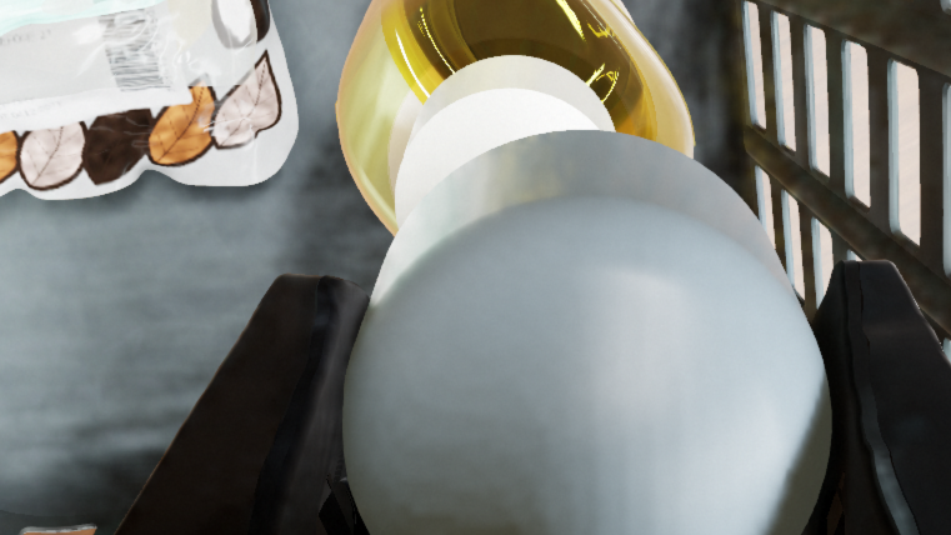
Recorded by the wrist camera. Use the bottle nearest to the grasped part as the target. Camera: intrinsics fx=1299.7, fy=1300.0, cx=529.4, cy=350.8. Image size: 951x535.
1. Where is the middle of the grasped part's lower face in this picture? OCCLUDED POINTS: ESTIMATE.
(580, 336)

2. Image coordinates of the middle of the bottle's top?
(509, 206)

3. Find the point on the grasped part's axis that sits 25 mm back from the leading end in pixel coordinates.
(586, 472)

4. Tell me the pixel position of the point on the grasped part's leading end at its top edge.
(583, 128)

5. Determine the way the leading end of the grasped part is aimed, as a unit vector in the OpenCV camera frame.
[0.02, -0.36, 0.93]

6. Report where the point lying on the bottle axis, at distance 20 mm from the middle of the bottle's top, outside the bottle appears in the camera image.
(504, 256)

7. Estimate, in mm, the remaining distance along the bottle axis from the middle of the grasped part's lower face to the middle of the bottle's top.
Can't tell exactly from nearly end-on: about 48 to 65 mm. A side view would settle it.

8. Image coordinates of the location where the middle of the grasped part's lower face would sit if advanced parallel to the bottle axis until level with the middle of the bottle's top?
(570, 184)

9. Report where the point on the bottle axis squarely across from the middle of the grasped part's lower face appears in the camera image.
(492, 366)

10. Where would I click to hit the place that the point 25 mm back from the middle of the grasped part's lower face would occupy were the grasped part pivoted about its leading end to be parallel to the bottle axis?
(589, 474)

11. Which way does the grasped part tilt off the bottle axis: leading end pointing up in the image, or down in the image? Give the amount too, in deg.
0°

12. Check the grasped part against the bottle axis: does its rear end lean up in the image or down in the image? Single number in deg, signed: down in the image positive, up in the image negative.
0

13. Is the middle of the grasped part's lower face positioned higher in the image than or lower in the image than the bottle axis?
Higher

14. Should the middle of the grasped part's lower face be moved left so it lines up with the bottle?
Yes

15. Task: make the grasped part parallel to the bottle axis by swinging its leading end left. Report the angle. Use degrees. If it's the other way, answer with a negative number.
1

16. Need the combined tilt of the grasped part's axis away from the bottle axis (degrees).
1°
